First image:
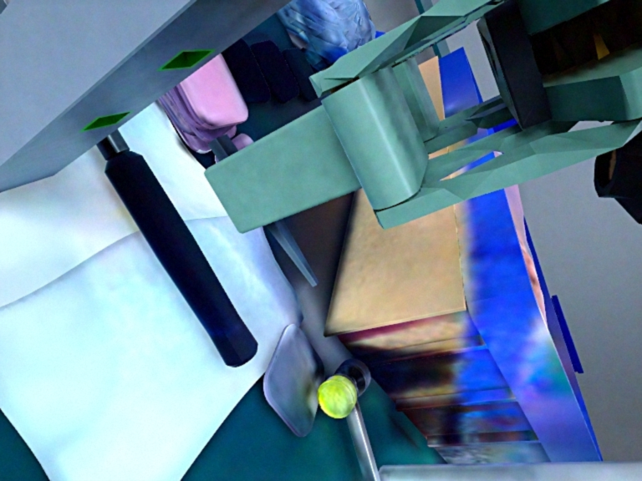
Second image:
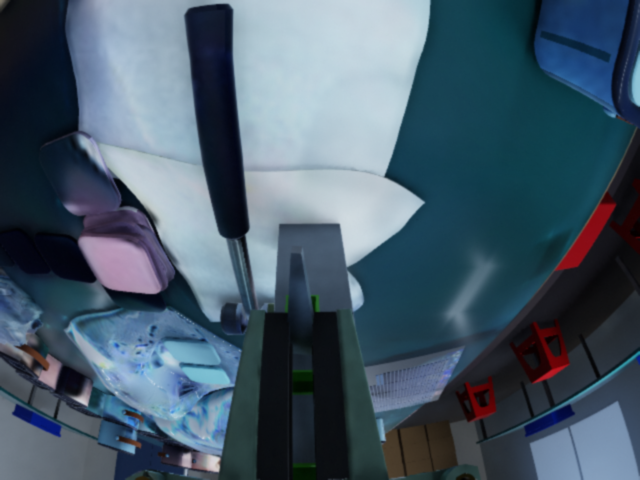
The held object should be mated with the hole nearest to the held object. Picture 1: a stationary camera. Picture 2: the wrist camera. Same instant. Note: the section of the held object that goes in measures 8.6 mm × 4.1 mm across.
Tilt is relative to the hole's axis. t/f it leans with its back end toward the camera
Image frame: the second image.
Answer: true
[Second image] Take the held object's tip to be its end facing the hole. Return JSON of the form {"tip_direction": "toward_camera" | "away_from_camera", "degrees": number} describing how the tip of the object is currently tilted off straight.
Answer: {"tip_direction": "away_from_camera", "degrees": 6}
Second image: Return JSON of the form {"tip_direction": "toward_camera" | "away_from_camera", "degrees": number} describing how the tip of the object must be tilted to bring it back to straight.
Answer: {"tip_direction": "toward_camera", "degrees": 6}
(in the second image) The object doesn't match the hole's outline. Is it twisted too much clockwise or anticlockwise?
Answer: clockwise
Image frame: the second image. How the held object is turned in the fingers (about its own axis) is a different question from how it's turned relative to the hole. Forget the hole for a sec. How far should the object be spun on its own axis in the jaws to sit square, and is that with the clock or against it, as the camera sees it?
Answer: 6 degrees against the clock
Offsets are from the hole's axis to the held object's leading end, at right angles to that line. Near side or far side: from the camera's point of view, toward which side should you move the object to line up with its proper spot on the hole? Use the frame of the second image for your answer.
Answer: Near side
